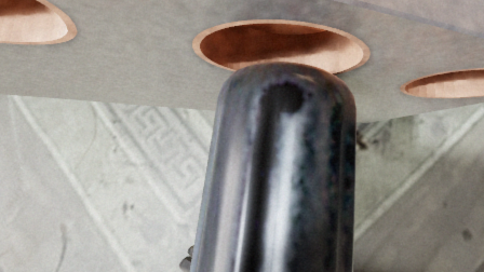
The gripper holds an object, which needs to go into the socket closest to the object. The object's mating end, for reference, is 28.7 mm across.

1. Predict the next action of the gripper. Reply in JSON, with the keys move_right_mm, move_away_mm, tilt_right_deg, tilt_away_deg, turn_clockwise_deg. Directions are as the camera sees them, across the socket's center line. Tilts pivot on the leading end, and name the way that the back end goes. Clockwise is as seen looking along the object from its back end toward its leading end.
{"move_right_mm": -1.7, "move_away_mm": -8.8, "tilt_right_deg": 4, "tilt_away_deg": 2, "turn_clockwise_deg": 0}
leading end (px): [291, 75]
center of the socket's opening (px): [283, 56]
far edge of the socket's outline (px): [283, 77]
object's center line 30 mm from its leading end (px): [275, 225]
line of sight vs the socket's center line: 71 degrees
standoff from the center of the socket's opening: 1.2 mm
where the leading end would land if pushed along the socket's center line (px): [291, 70]
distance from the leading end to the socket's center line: 9.0 mm
